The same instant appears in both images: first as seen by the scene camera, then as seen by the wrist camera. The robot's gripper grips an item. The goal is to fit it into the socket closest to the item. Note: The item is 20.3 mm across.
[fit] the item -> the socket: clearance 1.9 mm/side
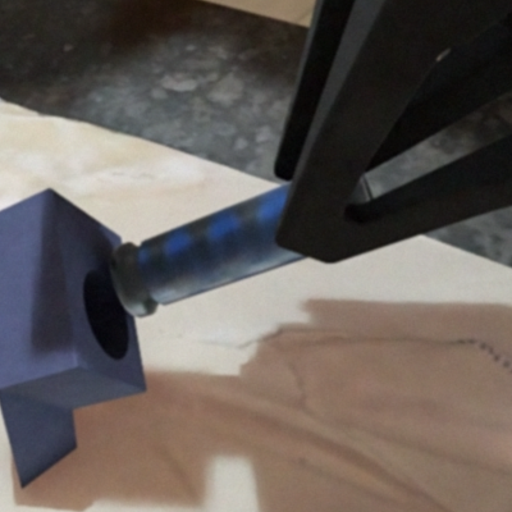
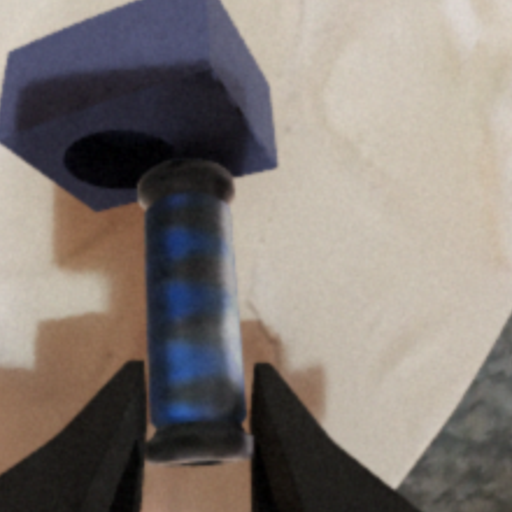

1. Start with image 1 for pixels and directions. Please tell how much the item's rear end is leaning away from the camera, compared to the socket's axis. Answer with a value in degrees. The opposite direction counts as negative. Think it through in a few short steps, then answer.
If it were straight, the item would be seen about 69° from end-on
It's seen about 69° from end-on
Its rear end leans 69 - 69 = 0°
=> 0

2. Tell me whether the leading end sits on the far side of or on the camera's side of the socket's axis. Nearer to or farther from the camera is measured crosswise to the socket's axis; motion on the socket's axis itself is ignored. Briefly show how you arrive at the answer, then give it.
Image 1: leading end at (127, 283), socket at (106, 314)
Image 2: leading end at (186, 181), socket at (121, 162)
Let g be the gap along the axis, d the offset away from image 1's camera, and s the offset downward in image 1
s ≈ -6.1 mm
In image 1 it looks 7.5 mm out along the axis: 0.92 g + 0.39 d + 0.01 s = 7.5
In image 2 it looks 13.9 mm across the axis (right is positive): 0.8 d - 0.6 s = 13.9
Solving: g = 2.8 mm, d = 12.8 mm
=> Far side

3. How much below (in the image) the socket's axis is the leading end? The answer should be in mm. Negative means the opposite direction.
-6.1

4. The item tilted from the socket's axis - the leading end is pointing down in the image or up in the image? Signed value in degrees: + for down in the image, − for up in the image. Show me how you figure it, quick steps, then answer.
Leading end at (127, 283)
50 mm back along its center line: (328, 209)
If it were straight, that would be at (330, 213)
The difference has a component of 4.7 px up in the image
At about 4.42 px/mm, that's 4.7 / 4.42 = 1.1 mm
Its rear end leans asin(1.1 / 50) = 1° that way, so its leading end points down in the image
=> 1
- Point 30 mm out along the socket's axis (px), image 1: (224, 277)
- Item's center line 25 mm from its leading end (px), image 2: (191, 292)
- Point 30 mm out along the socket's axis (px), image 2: (119, 299)
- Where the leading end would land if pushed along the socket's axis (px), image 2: (185, 170)
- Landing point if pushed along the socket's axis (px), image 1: (117, 286)

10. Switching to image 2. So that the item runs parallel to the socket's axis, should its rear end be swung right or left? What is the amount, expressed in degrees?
1 degree left

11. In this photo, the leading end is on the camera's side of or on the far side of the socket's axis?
Far side
